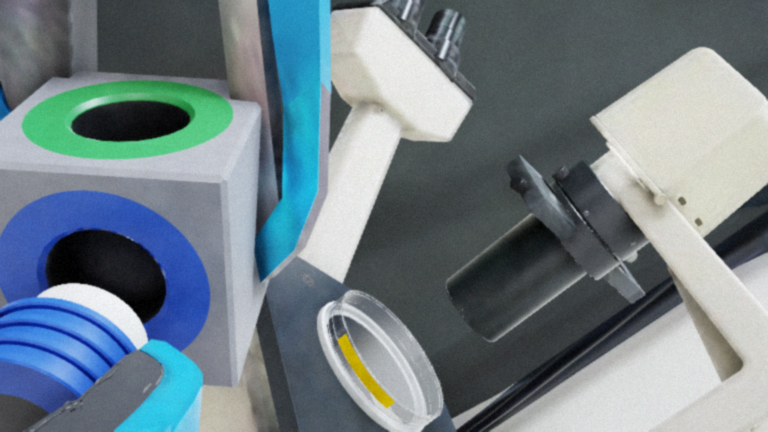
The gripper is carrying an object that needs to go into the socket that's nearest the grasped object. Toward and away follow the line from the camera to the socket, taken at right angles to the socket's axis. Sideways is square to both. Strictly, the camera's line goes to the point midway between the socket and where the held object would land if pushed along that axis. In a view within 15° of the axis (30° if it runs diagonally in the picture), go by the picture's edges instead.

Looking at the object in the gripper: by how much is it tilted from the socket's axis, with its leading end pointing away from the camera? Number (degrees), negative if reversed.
2
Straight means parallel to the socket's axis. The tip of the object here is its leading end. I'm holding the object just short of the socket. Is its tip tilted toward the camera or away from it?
Away from the camera.
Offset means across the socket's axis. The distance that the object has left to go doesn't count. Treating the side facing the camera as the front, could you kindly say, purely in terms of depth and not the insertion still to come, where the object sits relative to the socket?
Behind it
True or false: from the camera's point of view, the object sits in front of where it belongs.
False
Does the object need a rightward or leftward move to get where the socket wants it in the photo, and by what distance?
Leftward, 3.3 mm
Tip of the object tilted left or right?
Right
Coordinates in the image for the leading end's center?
(88, 335)
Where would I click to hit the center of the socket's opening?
(103, 284)
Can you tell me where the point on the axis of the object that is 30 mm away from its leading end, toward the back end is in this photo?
(33, 411)
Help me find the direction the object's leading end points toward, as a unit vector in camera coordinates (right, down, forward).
[0.08, -0.44, 0.90]
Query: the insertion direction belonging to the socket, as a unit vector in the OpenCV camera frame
[0.04, -0.49, 0.87]
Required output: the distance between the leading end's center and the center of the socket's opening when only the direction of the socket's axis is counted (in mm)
15.3 mm
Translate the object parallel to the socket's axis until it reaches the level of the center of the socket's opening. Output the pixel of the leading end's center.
(108, 300)
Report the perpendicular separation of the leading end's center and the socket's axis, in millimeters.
5.2 mm
